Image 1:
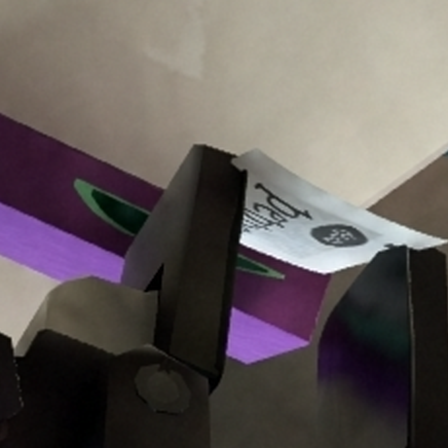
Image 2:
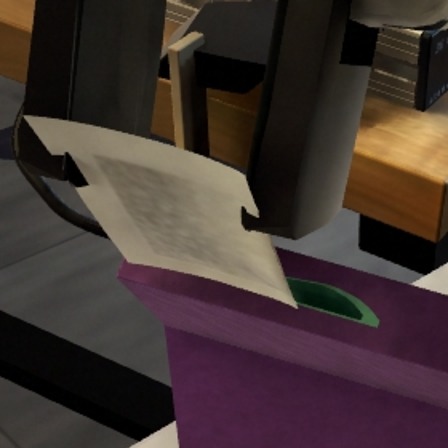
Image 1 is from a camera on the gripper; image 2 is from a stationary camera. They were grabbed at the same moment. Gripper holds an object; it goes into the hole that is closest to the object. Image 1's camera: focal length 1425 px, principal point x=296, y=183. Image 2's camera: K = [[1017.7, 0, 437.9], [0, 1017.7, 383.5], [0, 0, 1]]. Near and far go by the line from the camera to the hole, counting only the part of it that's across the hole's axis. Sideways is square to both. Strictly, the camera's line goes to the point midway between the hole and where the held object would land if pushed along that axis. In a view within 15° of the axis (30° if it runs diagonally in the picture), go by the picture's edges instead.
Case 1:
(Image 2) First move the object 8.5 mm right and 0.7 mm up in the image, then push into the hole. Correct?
Not yet. Swing the object's rear end 5° down in the image, pivoting on its leading end. Then make that move, and guide it straight in.
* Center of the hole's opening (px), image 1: x=178, y=241
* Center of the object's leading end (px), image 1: x=241, y=240
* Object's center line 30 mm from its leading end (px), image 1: x=326, y=210
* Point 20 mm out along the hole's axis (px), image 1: x=230, y=210
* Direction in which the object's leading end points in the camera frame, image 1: [-0.38, 0.16, 0.91]
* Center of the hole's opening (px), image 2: x=275, y=283
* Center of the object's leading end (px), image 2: x=213, y=283
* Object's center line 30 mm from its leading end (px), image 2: x=155, y=176
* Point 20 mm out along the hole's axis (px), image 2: x=244, y=230
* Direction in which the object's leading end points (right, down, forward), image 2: [0.02, 0.32, 0.95]
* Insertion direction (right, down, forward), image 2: [0.05, 0.25, 0.97]
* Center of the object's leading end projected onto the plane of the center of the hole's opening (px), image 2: x=218, y=289
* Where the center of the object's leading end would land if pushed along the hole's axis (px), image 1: x=234, y=243
